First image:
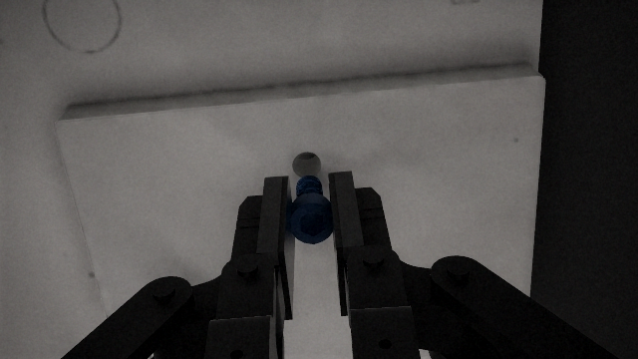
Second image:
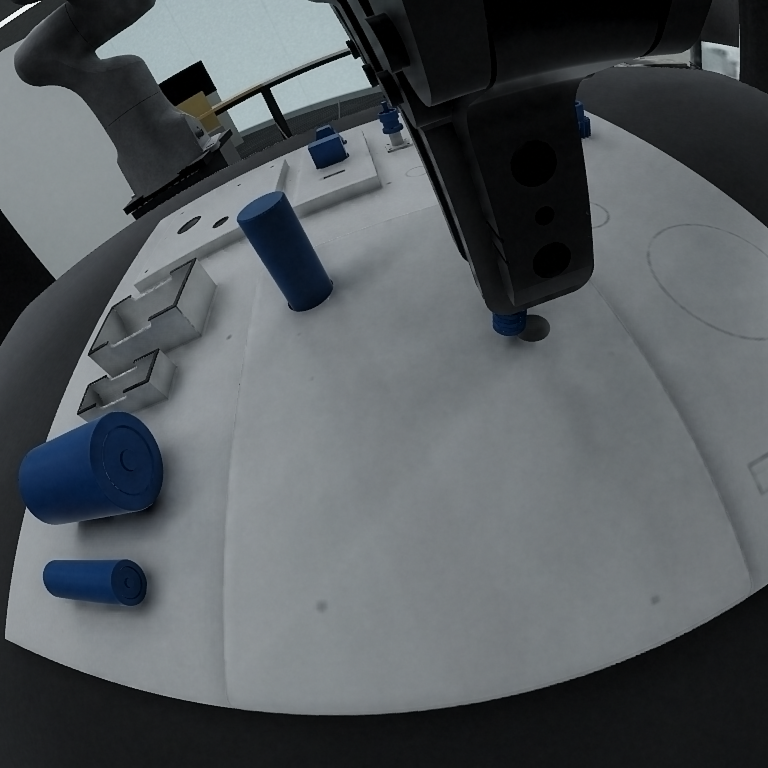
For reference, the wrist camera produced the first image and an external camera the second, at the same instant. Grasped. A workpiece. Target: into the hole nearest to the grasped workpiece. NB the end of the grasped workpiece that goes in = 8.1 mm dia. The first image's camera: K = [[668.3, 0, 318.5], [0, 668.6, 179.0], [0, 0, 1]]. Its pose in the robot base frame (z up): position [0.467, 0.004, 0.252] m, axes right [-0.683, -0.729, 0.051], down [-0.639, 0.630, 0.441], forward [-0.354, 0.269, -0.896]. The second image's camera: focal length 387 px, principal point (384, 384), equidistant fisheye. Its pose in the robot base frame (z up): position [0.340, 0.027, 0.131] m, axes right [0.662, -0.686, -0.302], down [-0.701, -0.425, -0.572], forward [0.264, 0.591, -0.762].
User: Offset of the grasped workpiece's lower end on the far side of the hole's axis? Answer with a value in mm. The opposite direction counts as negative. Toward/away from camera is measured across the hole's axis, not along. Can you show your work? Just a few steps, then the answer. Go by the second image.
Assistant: The second image: leading end at (509, 324), hole at (531, 327)
The first image: leading end at (309, 186), hole at (306, 165)
Let g be the gap along the axis, d the offset away from the second image's camera, and s the offset to the right in the second image
s ≈ -5.5 mm
In the second image it looks 0.8 mm out along the axis: 0.68 g + 0.73 d + 0.03 s = 0.8
In the first image it looks 0.1 mm across the axis (right is positive): -0.95 d + 0.3 s = 0.1
Solving: g = 3.4 mm, d = -1.8 mm
Final answer: -1.8

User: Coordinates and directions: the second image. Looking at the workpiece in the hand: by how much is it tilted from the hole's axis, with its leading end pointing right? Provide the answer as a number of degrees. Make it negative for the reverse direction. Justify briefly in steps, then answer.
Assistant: Leading end at (509, 324)
10 mm back along its center line: (509, 292)
If it were straight, that would be at (506, 293)
The difference has a component of 3.9 px right
At about 4.48 px/mm, that's 3.9 / 4.48 = 0.9 mm
Its rear end leans asin(0.9 / 10) = 5° that way, so its leading end points left
Final answer: -5

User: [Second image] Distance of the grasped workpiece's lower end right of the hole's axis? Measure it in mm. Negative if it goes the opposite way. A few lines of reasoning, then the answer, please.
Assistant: Leading end at (509, 324), hole at (531, 327)
Gap along the axis ≈ 3.4 mm
Pushed straight in, it lands at (510, 334)
Its miss has a component of 22.1 px left
Scale that way ≈ 4.0 px/mm
Offset = 22.1 / 4.0 = 5.5 mm
Final answer: -5.5
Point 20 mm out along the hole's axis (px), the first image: (309, 194)
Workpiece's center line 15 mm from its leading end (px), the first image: (310, 205)
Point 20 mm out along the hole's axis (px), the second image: (528, 262)
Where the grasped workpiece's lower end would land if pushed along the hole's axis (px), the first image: (308, 181)
